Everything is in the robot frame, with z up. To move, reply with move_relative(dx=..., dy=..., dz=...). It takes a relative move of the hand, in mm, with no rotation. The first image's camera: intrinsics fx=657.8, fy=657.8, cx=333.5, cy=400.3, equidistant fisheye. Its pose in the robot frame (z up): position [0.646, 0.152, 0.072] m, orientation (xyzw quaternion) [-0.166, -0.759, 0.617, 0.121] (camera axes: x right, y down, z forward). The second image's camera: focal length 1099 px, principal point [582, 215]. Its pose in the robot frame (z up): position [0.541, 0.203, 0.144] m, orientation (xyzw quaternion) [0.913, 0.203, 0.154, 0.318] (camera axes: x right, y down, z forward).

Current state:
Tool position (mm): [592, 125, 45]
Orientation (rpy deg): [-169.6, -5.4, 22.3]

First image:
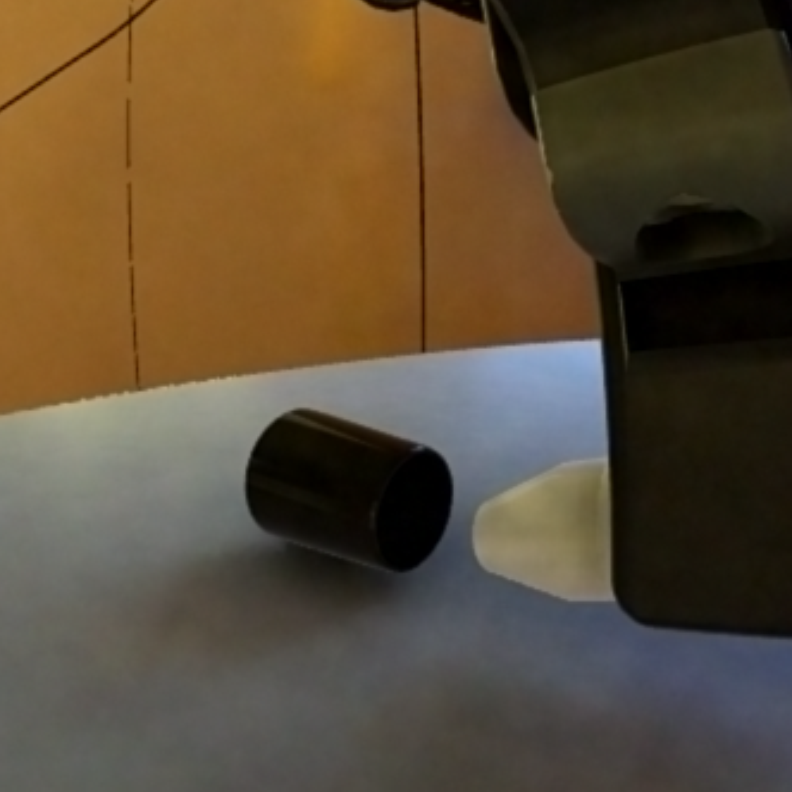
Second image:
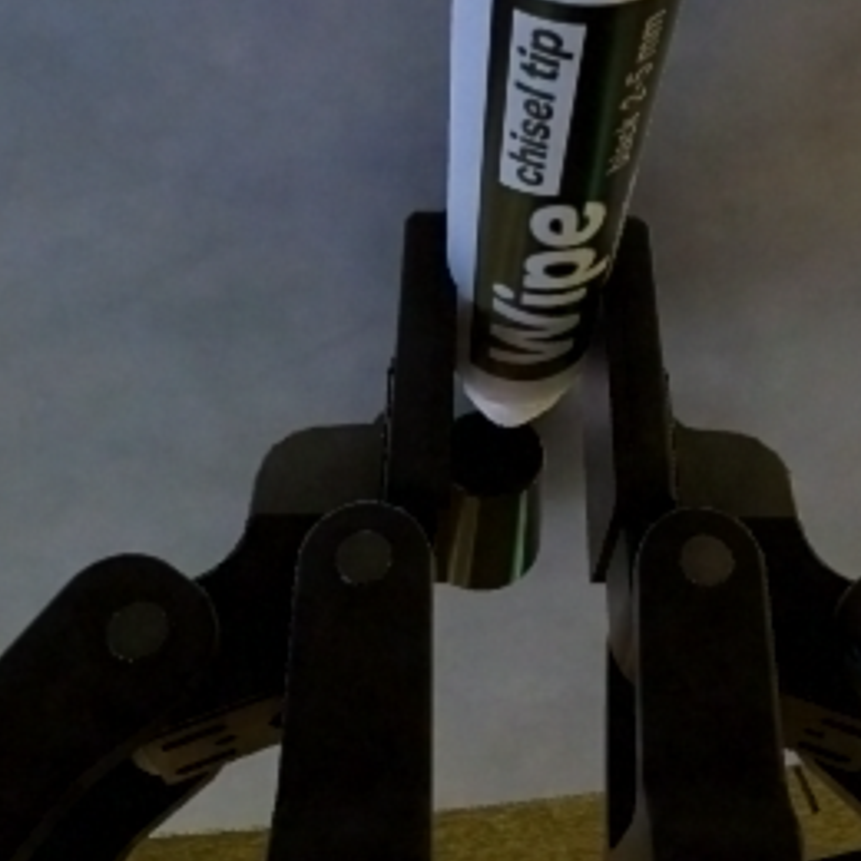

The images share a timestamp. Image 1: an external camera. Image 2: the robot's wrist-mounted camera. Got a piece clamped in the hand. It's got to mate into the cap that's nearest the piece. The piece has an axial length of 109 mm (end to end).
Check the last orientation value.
[-169.6, -5.4, 22.3]

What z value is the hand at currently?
45
